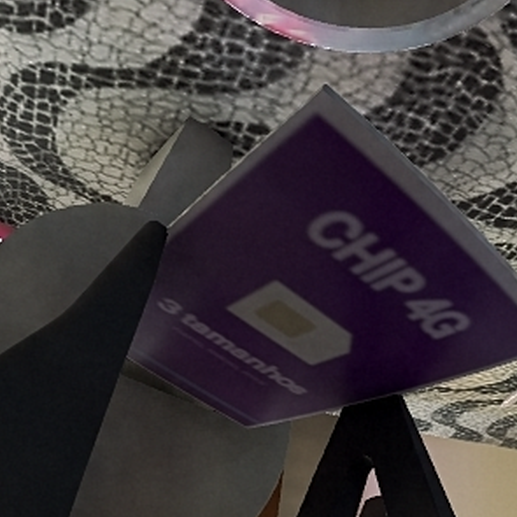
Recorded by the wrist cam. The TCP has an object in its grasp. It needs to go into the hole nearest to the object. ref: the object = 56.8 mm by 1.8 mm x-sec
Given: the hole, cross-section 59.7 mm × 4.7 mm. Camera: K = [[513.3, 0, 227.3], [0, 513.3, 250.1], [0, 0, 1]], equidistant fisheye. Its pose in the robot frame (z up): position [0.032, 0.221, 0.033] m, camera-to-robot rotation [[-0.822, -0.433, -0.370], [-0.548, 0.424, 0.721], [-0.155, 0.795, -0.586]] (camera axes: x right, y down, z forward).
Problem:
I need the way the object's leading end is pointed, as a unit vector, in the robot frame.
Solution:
[0.00, 1.00, -0.05]

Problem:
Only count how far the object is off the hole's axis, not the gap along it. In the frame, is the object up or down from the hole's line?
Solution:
It's down from the line in the frame.

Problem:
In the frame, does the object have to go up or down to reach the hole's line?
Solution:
It has to go up in the frame.

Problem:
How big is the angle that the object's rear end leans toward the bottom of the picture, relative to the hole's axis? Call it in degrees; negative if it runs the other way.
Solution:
1

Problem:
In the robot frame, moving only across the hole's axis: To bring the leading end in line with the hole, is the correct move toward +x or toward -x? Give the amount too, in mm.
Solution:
1.7 mm +x

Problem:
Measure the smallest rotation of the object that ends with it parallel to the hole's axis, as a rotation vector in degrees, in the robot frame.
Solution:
[3, 0, -2]

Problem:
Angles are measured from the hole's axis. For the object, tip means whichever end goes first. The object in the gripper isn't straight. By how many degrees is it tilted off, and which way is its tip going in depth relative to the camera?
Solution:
4°, tip away from the camera

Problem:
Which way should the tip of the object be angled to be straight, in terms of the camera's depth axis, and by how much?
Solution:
Toward the camera, 4°

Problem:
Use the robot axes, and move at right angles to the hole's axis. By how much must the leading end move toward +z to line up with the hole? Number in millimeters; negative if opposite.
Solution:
-1.4

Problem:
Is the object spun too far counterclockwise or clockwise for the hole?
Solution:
Clockwise

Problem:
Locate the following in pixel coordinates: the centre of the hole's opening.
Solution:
x=146, y=376

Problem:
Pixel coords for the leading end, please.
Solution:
x=165, y=377

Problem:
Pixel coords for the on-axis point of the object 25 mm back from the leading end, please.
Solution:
x=214, y=356

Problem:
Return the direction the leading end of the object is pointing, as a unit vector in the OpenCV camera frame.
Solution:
[-0.54, 0.38, 0.75]

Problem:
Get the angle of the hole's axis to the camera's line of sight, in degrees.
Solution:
30

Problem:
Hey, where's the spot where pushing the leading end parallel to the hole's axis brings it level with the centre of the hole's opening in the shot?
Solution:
x=151, y=383
